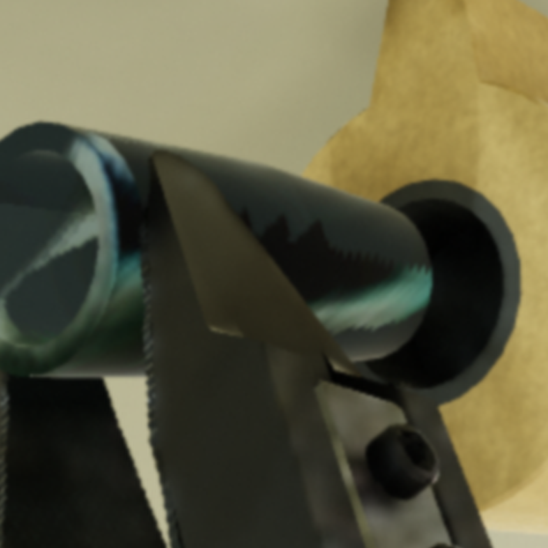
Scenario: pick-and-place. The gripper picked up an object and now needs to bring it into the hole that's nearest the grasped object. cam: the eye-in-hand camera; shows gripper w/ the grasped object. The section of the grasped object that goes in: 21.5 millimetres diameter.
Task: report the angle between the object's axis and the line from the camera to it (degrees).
37

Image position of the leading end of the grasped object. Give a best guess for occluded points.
(367,280)

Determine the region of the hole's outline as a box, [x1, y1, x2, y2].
[345, 198, 503, 389]

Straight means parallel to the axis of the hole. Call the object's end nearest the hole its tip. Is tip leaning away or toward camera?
away

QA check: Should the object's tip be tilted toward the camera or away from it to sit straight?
The tip should be tilted 2° toward the camera.

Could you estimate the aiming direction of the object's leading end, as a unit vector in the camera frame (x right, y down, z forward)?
[0.63, 0.12, 0.77]

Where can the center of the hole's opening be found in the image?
(421,292)

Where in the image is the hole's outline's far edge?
(349,272)

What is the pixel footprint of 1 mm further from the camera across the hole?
6.5

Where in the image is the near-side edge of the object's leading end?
(430,298)

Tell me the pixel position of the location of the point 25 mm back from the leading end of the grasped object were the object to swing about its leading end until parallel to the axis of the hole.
(226,240)

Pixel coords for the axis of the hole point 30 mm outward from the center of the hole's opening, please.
(260,246)

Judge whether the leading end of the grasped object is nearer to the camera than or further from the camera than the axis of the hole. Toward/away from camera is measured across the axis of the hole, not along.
Further

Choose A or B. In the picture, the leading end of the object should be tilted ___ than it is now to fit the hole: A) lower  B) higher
A

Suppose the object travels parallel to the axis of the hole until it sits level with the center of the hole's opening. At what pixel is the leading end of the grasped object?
(405,291)

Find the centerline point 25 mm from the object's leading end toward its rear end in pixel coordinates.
(227,267)
